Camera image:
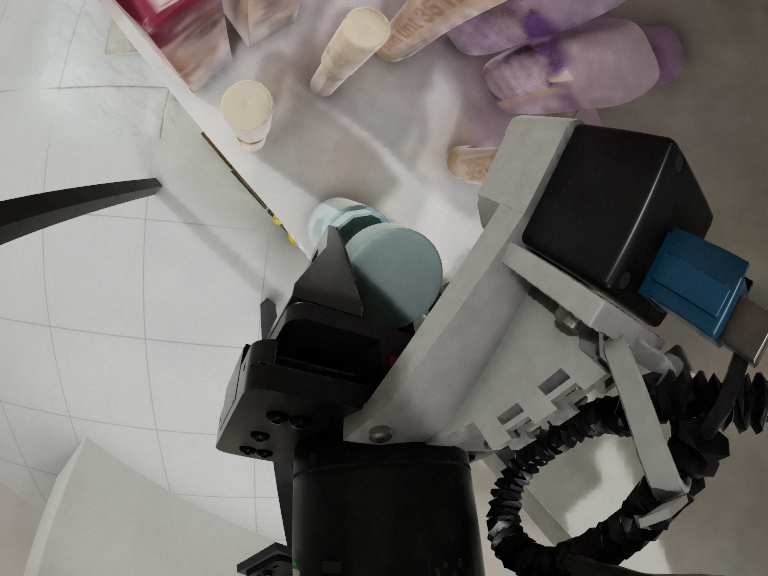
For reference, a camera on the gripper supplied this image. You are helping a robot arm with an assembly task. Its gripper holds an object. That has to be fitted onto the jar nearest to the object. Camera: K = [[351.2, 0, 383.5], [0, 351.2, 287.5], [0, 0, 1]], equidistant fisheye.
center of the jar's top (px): (366, 248)
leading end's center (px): (383, 270)
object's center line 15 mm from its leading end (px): (396, 280)
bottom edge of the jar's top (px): (366, 283)
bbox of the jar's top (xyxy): [330, 213, 399, 283]
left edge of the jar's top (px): (329, 251)
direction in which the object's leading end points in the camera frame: [-0.33, -0.32, 0.89]
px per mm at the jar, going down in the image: 2.0
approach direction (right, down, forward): [-0.34, -0.32, 0.89]
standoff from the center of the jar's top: 23 mm
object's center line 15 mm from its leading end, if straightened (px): (396, 280)
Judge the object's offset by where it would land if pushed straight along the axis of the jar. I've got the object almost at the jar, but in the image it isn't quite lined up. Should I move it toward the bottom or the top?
top
